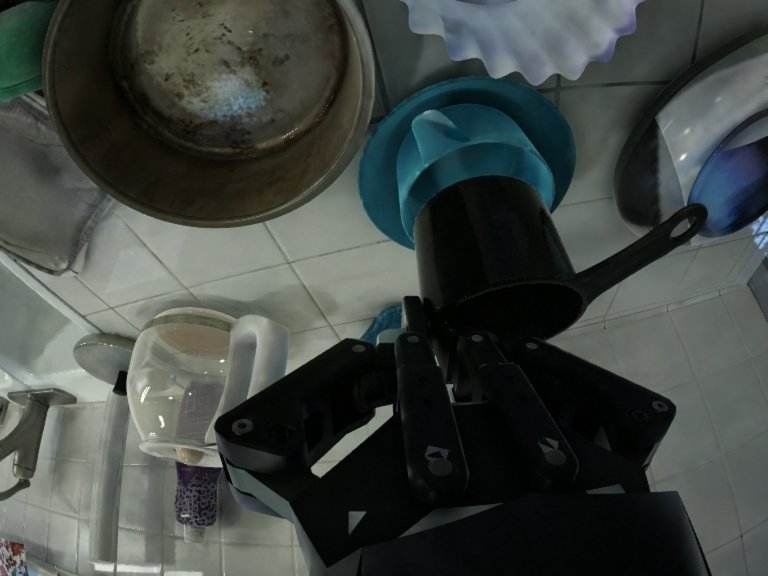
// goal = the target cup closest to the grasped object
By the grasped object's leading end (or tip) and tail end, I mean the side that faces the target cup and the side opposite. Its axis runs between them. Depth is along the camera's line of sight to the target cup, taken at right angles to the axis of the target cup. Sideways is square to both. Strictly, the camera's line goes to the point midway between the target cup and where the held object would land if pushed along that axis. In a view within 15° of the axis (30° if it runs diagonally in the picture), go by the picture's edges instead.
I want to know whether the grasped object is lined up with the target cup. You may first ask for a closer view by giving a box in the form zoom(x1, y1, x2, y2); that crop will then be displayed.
zoom(310, 70, 640, 400)
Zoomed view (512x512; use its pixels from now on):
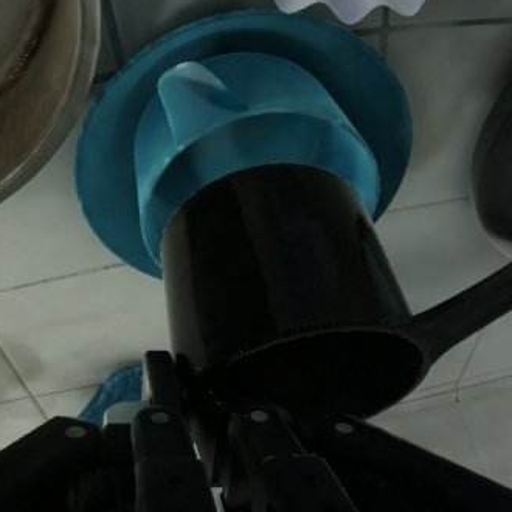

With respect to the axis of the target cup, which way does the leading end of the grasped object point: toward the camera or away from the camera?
toward

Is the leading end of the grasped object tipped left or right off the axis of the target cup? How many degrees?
right, 2.7°

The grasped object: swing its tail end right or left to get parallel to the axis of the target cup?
right

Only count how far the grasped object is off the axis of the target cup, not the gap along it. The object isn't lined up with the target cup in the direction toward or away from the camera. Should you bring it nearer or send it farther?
Farther

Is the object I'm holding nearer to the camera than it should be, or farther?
It's nearer than it should be.

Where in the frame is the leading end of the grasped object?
(262, 233)

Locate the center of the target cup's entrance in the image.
(265, 213)

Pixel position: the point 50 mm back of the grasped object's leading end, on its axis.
(297, 364)

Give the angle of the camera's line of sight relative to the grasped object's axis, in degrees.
52.3°

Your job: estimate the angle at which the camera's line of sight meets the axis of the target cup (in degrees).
45.9°

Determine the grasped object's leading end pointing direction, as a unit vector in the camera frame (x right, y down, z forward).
[-0.08, -0.86, 0.51]

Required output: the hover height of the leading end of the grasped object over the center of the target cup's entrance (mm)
22 mm

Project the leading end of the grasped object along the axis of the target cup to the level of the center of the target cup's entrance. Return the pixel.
(247, 190)
